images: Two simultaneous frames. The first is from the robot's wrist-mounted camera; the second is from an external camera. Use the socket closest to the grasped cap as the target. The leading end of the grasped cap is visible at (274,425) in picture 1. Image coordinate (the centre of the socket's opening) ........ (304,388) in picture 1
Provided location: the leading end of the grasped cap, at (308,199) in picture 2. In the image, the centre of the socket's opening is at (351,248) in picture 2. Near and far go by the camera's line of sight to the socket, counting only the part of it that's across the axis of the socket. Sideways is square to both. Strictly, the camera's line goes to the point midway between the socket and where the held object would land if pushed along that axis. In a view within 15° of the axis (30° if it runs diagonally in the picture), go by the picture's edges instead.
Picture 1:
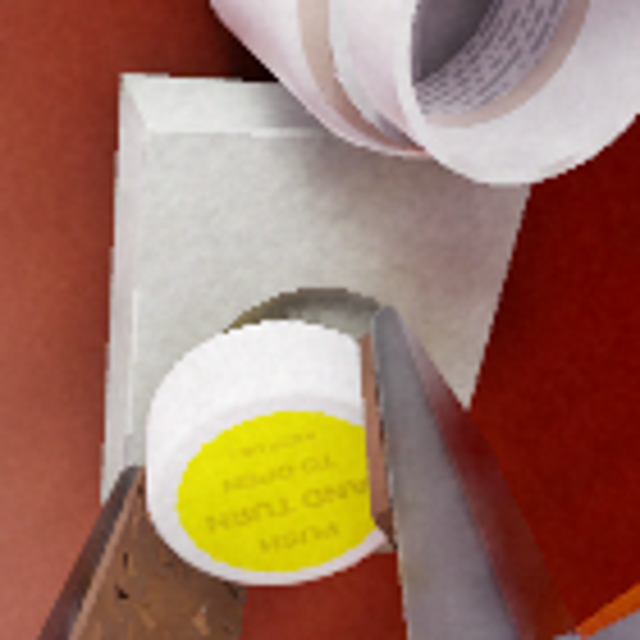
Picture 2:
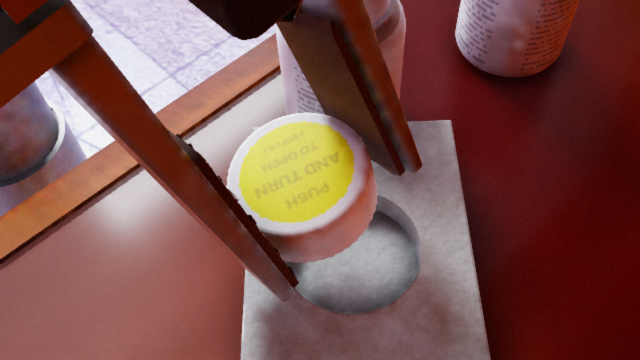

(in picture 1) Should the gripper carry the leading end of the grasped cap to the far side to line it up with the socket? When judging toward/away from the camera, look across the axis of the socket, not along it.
yes
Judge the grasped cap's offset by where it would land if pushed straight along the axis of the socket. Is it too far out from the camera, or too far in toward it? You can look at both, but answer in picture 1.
Too far in toward the camera, 10.6 mm.
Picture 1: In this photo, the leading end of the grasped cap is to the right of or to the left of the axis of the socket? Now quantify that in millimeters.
left, 6.9 mm
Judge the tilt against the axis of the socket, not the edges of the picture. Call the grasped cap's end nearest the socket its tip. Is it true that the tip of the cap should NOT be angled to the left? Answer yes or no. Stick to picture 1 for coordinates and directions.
no
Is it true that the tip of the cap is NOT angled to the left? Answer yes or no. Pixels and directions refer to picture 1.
yes
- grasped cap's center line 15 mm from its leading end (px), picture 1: (286,496)
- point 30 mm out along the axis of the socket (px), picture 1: (365,505)
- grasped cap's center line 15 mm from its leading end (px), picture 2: (295,170)
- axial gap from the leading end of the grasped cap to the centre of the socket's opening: 17.4 mm
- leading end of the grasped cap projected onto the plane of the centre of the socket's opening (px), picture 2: (312,231)
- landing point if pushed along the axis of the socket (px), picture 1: (246,362)
